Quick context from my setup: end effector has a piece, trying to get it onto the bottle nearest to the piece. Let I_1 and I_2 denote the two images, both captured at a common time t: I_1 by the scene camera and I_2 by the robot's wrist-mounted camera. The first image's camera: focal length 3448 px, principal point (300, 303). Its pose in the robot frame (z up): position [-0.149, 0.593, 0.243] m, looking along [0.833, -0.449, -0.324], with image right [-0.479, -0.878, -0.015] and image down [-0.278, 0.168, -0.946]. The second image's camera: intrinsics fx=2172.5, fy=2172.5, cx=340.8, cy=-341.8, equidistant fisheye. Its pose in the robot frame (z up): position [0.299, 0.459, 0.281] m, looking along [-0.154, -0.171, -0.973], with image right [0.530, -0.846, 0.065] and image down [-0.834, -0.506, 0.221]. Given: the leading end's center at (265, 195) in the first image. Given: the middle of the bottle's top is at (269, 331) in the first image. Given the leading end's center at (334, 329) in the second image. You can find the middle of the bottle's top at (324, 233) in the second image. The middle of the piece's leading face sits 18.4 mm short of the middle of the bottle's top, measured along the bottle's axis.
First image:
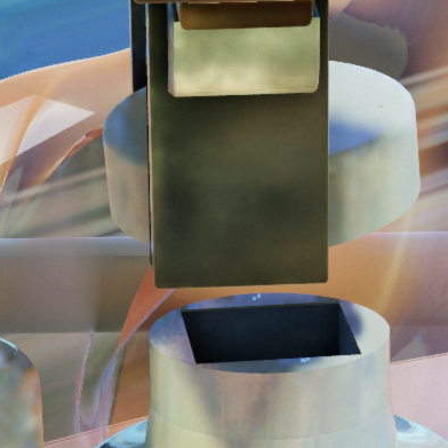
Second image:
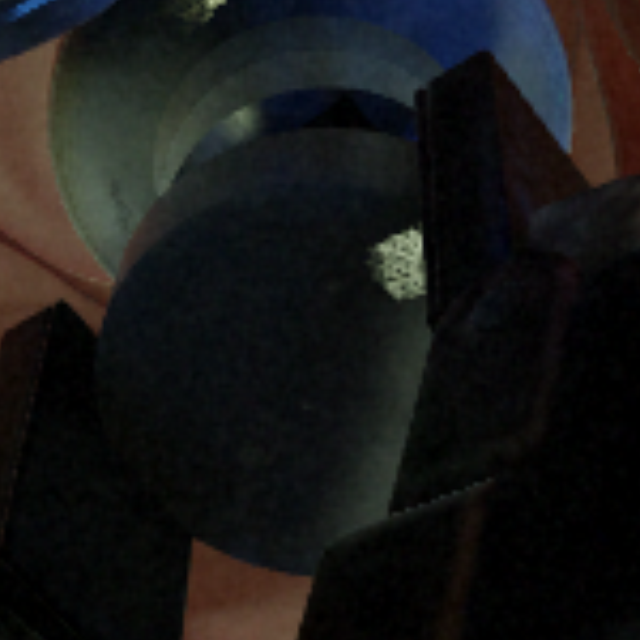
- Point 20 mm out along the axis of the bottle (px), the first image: (266, 182)
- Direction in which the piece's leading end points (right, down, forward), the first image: [0.08, 0.91, 0.41]
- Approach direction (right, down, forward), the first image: [0.01, 0.95, 0.32]
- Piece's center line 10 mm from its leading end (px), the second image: (329, 388)
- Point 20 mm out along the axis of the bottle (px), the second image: (337, 339)
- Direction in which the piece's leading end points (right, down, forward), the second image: [0.05, -0.21, 0.98]
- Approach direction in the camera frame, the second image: [-0.06, -0.22, 0.97]
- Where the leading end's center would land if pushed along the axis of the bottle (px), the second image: (322, 232)
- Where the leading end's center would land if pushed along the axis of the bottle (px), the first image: (267, 331)

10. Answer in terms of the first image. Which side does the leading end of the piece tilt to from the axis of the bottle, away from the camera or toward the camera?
Away

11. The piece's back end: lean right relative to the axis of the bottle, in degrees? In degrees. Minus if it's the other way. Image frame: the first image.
-4

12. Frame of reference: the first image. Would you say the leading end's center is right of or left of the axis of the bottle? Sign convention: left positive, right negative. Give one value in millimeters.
+0.2

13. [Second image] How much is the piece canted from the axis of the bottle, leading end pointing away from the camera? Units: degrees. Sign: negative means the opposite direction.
+1
